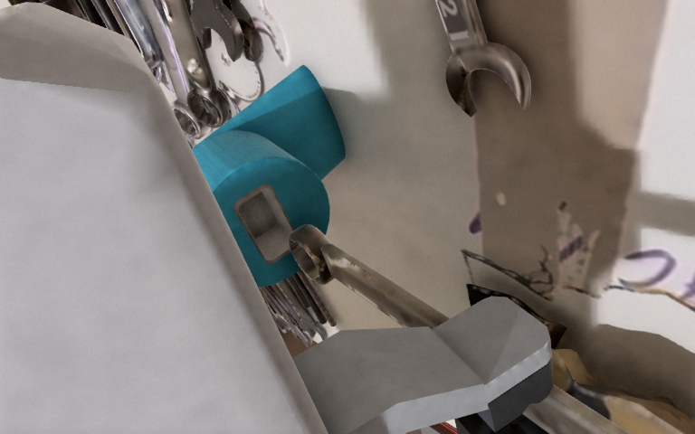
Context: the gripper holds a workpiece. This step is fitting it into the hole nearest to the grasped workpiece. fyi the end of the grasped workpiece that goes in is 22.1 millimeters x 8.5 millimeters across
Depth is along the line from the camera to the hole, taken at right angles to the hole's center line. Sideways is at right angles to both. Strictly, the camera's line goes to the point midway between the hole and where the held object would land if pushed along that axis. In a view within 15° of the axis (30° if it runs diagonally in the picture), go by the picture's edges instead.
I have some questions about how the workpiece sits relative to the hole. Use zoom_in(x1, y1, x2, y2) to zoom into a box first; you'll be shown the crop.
zoom_in(120, 160, 390, 430)
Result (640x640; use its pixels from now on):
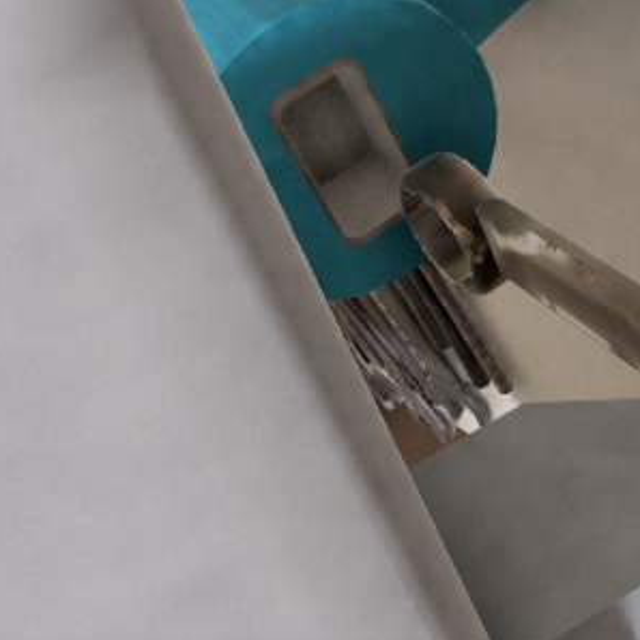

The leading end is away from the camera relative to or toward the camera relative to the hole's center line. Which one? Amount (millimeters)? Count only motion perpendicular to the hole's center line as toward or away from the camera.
away, 13.8 mm

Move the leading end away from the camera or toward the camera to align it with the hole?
toward

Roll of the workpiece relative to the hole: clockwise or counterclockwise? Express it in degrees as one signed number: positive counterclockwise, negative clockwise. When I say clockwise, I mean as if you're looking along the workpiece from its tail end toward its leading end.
-4

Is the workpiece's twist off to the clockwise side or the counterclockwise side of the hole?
clockwise

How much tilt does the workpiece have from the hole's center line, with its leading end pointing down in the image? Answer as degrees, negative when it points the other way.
7

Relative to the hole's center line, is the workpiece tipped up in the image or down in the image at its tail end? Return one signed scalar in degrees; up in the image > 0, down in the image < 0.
7

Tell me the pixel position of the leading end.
(422, 200)

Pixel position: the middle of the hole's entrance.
(350, 155)

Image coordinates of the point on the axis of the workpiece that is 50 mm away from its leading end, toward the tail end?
(624, 329)

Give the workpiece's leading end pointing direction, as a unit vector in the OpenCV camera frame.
[-0.58, -0.28, 0.77]

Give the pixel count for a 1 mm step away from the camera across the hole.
5.6

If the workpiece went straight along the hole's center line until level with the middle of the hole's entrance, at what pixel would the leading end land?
(416, 194)

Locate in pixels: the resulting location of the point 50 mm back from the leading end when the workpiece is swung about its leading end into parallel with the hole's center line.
(593, 366)

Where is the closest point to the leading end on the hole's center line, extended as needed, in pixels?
(356, 161)
